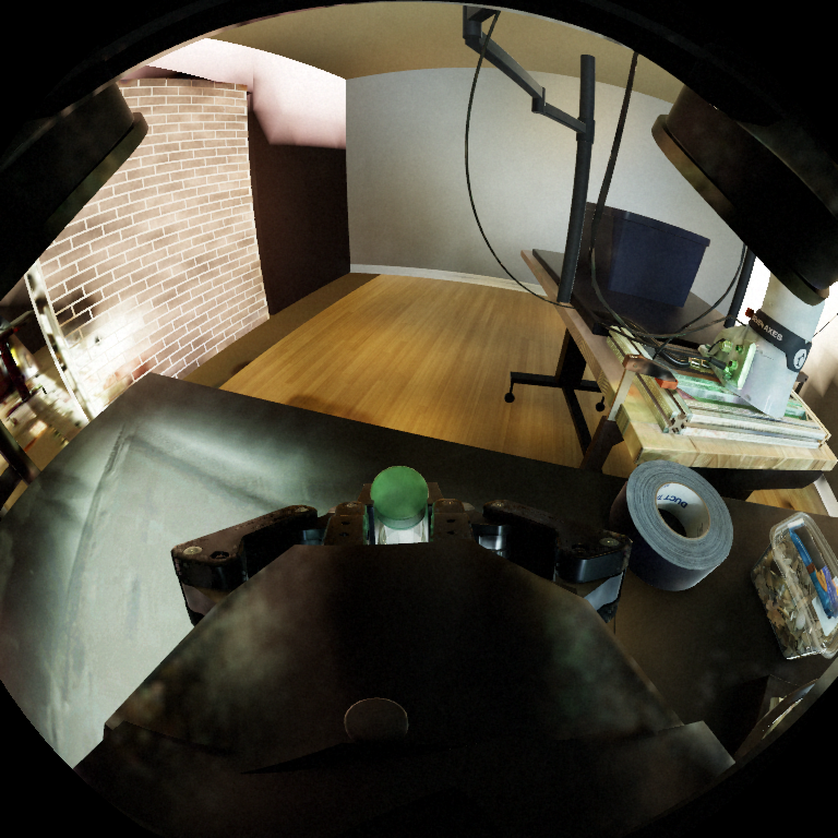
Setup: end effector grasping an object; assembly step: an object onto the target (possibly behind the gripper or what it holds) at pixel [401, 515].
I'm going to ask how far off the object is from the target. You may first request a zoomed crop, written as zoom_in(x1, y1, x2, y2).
zoom_in(350, 420, 460, 530)
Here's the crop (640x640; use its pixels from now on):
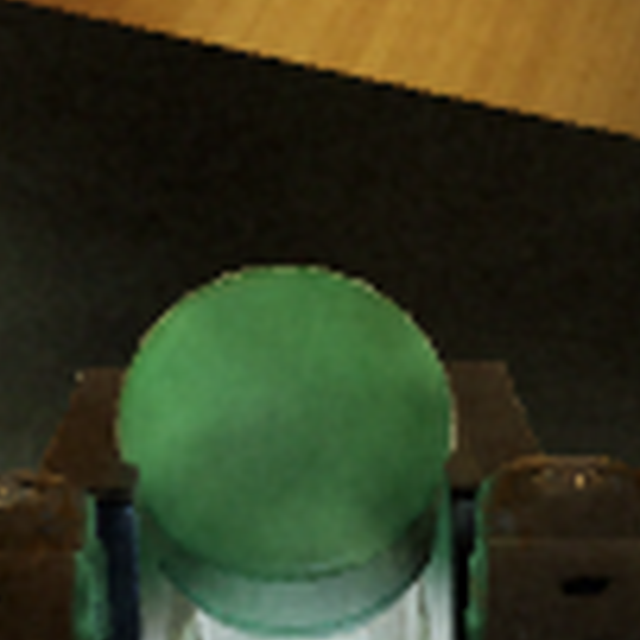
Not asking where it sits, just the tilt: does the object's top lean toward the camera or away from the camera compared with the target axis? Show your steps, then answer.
Leading end at [294, 501]
20 mm back along its center line: [286, 427]
If it were straight, that would be at [285, 349]
The difference has a component of 68.4 px toward the camera
At about 10.23 px/mm, that's 68.4 / 10.23 = 6.7 mm
Its top leans asin(6.7 / 20) = 20° that way, so its leading end points away from the camera
Final answer: toward
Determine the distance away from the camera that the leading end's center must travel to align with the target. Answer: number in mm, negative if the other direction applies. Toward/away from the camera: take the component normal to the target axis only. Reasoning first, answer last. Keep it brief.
Leading end at [294, 501], target at [298, 553]
Gap along the axis ≈ 5.5 mm
Pushed straight on, it lands at [296, 538]
Its miss has a component of 15.1 px away from the camera
Scale that way ≈ 9.5 px/mm
Offset = 15.1 / 9.5 = 1.6 mm
Final answer: -1.6
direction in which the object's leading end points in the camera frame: [-0.02, 0.51, 0.86]
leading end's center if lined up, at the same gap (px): [296, 516]
